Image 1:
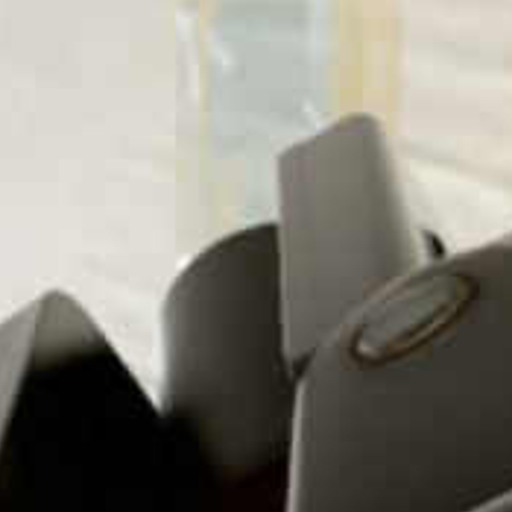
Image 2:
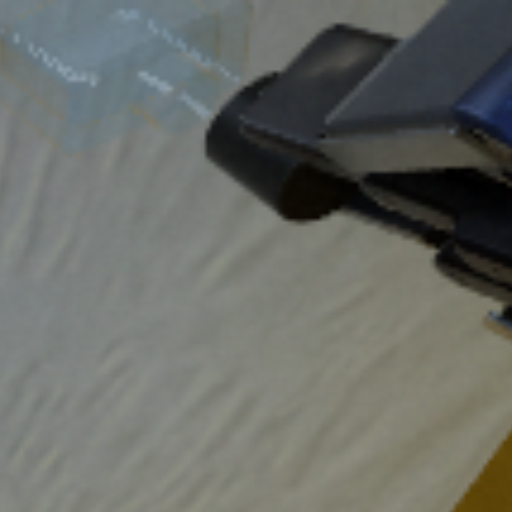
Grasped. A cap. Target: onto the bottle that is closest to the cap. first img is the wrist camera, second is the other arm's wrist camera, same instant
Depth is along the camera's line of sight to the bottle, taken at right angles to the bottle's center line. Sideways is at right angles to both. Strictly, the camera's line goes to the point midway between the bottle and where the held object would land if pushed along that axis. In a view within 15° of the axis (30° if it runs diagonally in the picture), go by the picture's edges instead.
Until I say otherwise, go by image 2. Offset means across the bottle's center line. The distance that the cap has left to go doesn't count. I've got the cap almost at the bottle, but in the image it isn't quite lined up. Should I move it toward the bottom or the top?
bottom

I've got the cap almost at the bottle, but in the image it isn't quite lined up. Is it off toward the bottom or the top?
top

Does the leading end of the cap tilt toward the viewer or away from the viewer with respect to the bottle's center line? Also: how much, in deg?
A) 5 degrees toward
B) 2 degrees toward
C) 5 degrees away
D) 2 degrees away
B

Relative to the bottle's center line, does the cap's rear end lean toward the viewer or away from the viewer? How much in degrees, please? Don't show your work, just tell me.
Away, 2 degrees

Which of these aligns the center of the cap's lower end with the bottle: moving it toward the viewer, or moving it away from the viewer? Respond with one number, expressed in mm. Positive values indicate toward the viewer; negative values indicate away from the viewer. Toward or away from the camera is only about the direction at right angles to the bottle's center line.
0

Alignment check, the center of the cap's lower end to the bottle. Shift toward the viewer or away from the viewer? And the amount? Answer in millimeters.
0 mm

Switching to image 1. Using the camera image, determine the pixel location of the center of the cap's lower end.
(288, 340)

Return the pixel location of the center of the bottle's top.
(297, 252)

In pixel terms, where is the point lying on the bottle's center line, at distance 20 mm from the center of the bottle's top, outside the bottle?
(317, 380)

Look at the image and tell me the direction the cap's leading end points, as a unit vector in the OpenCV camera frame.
[-0.11, -0.53, 0.84]

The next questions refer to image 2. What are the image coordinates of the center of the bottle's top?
(189, 103)

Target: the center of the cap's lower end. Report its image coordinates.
(257, 120)

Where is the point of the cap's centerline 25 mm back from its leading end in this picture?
(326, 170)

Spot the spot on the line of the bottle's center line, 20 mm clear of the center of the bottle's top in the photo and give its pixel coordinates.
(240, 138)

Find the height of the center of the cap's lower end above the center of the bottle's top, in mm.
19 mm

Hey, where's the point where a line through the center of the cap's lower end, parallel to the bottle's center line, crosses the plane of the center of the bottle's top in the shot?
(206, 86)

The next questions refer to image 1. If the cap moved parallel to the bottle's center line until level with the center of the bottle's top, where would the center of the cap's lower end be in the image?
(272, 219)

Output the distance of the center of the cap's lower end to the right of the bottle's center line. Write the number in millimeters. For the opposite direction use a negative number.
-2

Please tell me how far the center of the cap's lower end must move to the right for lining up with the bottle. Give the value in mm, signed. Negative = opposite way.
2

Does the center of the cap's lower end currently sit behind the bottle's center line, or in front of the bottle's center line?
In front
